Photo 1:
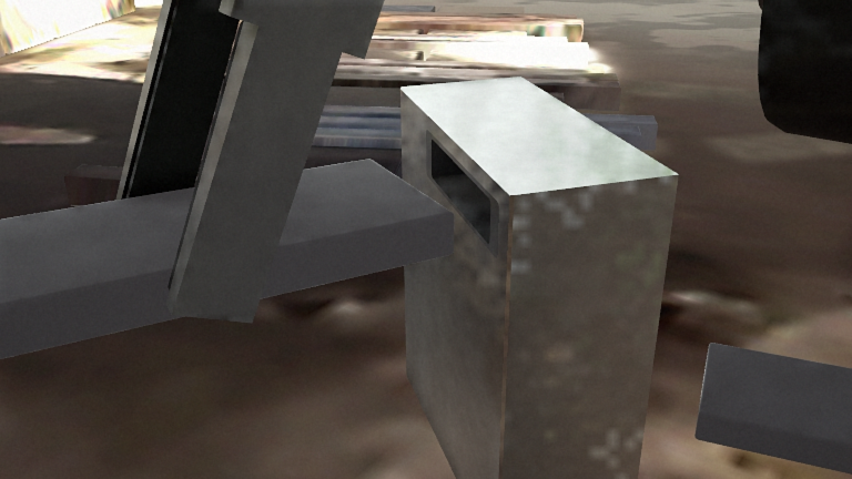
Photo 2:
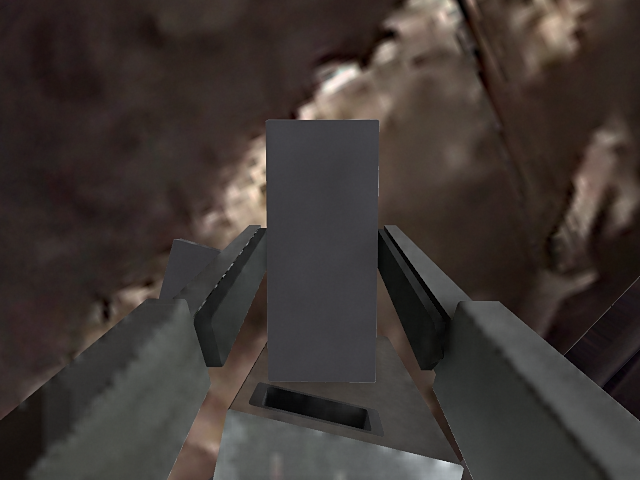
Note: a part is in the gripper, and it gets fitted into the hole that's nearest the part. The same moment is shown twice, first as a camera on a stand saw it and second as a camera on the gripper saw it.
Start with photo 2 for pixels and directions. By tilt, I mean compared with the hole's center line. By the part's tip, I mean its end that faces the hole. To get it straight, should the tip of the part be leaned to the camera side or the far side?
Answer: Lean it 3° to the camera side.
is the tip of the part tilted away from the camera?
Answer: yes
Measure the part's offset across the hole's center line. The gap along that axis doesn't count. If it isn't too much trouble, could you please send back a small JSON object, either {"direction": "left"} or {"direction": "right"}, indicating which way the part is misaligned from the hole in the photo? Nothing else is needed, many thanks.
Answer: {"direction": "left"}
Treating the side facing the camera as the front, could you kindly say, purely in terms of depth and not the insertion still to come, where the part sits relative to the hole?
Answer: Behind it
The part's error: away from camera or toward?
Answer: Away from the camera.
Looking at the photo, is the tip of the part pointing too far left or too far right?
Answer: It's pointing too far right.
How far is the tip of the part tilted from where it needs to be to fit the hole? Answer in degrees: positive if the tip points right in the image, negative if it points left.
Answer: +12°
